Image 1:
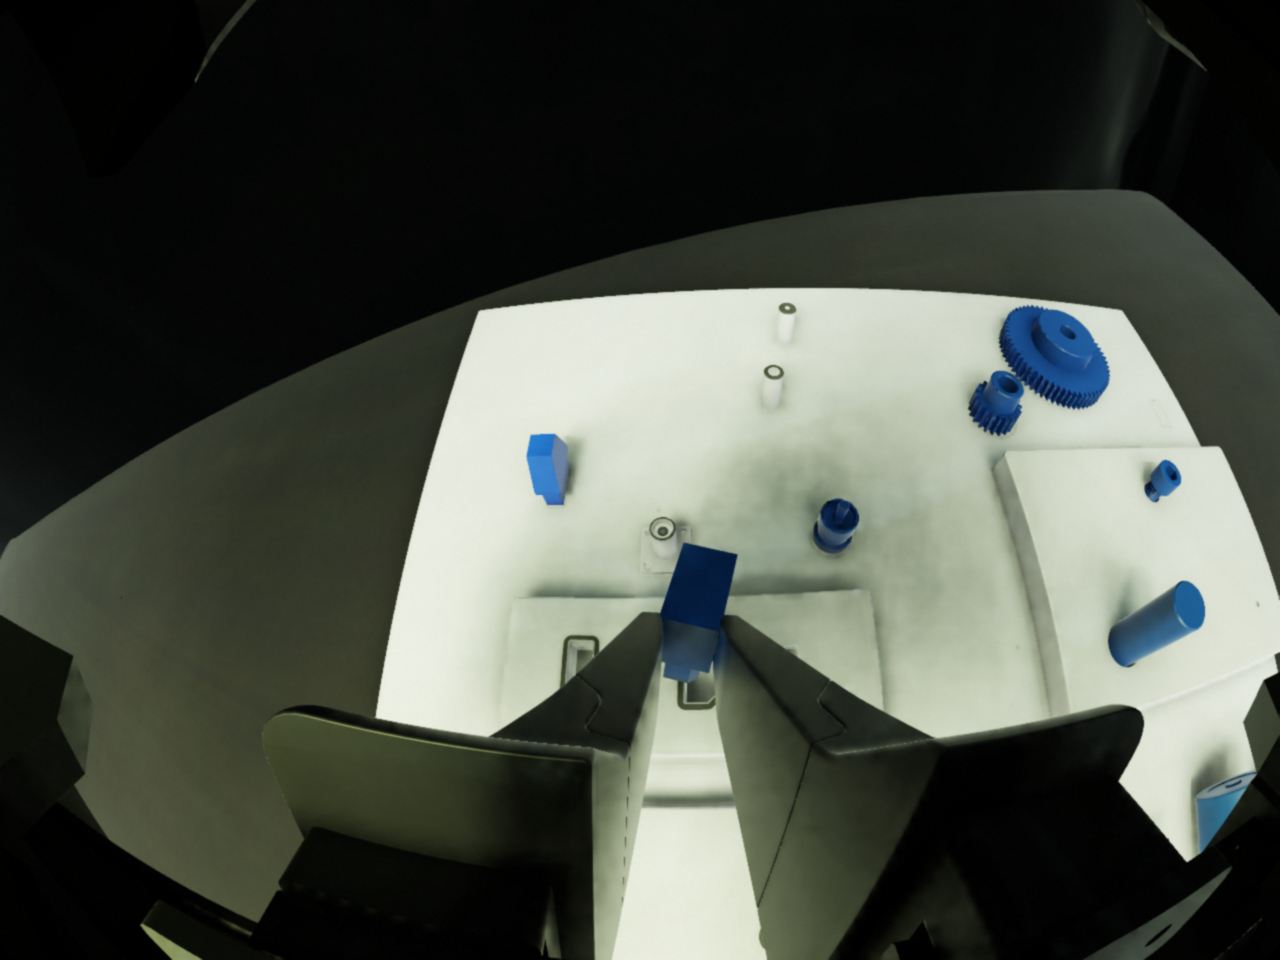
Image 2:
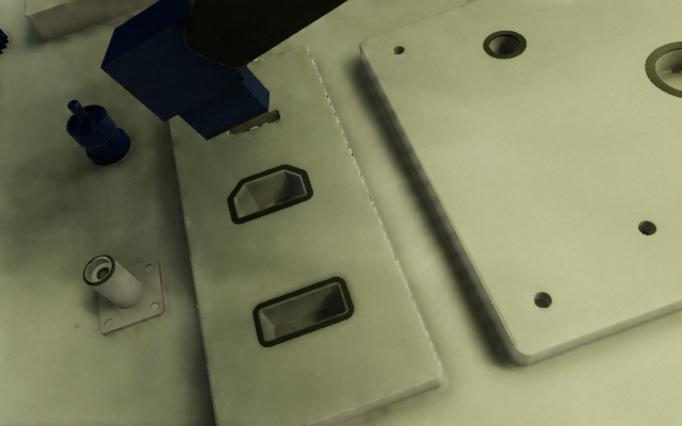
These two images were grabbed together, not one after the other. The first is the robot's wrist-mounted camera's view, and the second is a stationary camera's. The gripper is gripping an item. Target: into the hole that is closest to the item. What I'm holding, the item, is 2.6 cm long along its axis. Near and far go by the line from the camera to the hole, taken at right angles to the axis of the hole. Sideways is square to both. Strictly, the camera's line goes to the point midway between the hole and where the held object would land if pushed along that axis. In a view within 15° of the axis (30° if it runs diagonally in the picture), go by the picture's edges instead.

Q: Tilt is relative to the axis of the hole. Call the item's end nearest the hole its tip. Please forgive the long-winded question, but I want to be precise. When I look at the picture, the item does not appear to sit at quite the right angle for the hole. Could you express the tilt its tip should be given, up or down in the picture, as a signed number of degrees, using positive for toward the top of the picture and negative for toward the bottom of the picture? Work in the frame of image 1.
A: +18°
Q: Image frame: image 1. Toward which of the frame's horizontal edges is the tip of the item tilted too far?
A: Toward the bottom edge
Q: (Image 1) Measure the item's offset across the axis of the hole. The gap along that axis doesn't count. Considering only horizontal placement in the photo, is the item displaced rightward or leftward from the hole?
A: It's displaced leftward.
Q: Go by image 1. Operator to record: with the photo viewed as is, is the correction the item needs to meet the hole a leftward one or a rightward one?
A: Rightward
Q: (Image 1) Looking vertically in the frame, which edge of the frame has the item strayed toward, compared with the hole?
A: The bottom edge
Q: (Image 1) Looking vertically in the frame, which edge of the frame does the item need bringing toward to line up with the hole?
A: The top edge
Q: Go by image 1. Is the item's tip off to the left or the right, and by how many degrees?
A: The left, 8°
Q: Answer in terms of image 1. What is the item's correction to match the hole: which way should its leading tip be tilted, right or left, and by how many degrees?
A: Right, 8 degrees
